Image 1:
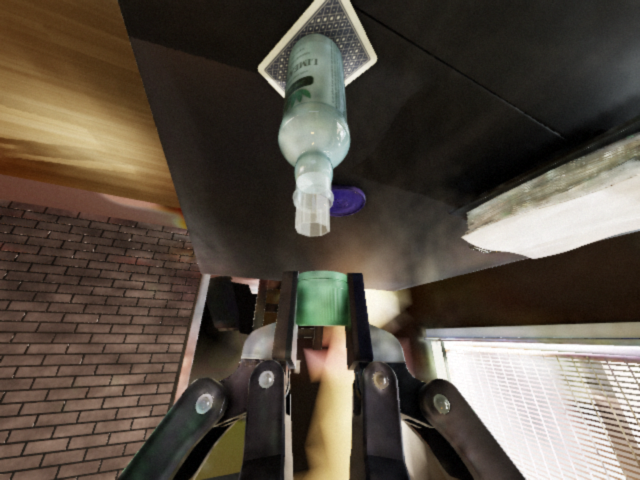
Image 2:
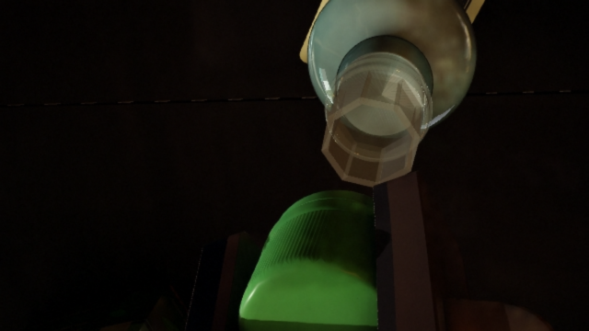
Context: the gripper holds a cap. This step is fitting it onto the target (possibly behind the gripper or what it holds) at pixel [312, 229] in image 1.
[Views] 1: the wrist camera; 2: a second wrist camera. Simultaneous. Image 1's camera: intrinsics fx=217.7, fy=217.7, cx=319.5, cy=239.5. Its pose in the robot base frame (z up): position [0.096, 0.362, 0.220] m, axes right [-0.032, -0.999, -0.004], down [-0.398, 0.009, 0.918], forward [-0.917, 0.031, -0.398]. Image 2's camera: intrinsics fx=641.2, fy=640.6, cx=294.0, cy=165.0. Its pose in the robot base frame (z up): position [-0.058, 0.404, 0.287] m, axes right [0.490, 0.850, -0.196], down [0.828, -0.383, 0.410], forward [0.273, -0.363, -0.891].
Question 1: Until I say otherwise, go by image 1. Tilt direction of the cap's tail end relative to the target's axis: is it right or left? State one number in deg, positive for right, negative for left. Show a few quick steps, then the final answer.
Leading end at [322, 276]
20 mm back along its center line: [321, 319]
If it were straight, that would be at [322, 319]
The difference has a component of 0.3 px left
At about 2.16 px/mm, that's 0.3 / 2.16 = 0.1 mm
Its tail end leans asin(0.1 / 20) = 0° that way
=> 0

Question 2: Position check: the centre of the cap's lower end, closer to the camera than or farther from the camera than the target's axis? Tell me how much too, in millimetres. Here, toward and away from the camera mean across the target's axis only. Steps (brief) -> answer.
Image 1: leading end at [322, 276], target at [312, 229]
Image 2: leading end at [342, 254], target at [369, 144]
Let g be the gap along the axis, d the offset away from image 1's camera, and s the offset to the right in image 1
s ≈ 5.3 mm
In image 1 it looks 23.4 mm out along the axis: 0.9 g + 0.44 d - 0.01 s = 23.4
In image 2 it looks 19.5 mm out along the axis: 0.39 g - 0.74 d + 0.55 s = 19.5
Solving: g = 29.4 mm, d = -6.9 mm
=> 6.9 mm closer

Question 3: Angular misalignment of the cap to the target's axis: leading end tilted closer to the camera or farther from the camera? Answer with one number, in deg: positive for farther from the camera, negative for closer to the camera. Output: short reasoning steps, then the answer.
If it were straight, the cap would be seen about 76° from end-on
It's seen about 77° from end-on
Its tail end leans 77 - 76 = 1° farther from the camera, so its leading end points closer to the camera
=> -1
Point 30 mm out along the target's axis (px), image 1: [311, 280]
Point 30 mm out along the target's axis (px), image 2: [353, 213]
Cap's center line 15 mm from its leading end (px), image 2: [329, 306]
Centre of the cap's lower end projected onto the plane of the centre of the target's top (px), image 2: [360, 180]
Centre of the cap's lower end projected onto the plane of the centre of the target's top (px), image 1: [322, 224]

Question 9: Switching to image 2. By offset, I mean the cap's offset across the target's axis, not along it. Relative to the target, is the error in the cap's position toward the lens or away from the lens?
Away from the lens

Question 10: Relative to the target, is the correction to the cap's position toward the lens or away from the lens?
Toward the lens
